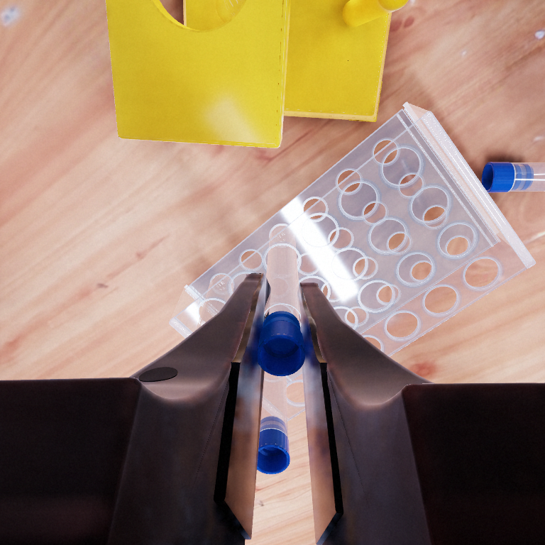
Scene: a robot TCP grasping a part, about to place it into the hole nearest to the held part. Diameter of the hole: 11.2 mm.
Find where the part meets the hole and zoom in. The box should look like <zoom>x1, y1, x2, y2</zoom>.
<zoom>230, 280, 330, 380</zoom>
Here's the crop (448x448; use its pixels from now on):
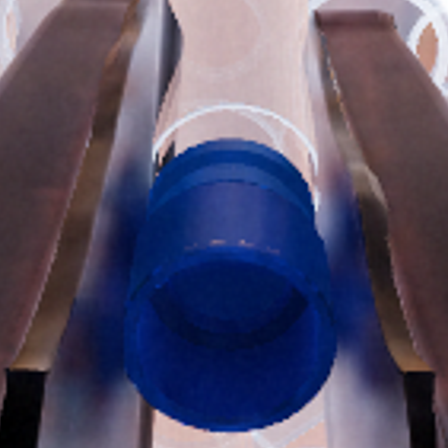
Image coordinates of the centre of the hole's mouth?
[233, 182]
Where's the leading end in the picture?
[230, 201]
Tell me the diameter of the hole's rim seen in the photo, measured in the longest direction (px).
167 px
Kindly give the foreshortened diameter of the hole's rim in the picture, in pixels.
142 px
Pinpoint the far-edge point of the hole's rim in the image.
[231, 253]
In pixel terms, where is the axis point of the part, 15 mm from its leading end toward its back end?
[228, 327]
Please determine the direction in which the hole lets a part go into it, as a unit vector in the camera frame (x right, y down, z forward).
[0.03, -0.44, 0.90]
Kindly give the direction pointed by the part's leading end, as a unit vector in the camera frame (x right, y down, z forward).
[0.03, -0.39, 0.92]
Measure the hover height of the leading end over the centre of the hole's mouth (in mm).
3 mm
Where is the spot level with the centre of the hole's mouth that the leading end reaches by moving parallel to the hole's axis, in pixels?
[231, 174]
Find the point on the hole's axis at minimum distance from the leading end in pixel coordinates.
[232, 209]
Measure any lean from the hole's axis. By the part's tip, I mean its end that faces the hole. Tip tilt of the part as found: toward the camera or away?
As found, the tip is tilted 2.9° away from the camera.
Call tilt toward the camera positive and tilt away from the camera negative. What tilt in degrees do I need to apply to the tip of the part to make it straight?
+2.9°
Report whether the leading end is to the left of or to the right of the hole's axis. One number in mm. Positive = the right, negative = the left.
0
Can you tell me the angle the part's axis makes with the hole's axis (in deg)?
2.9 degrees
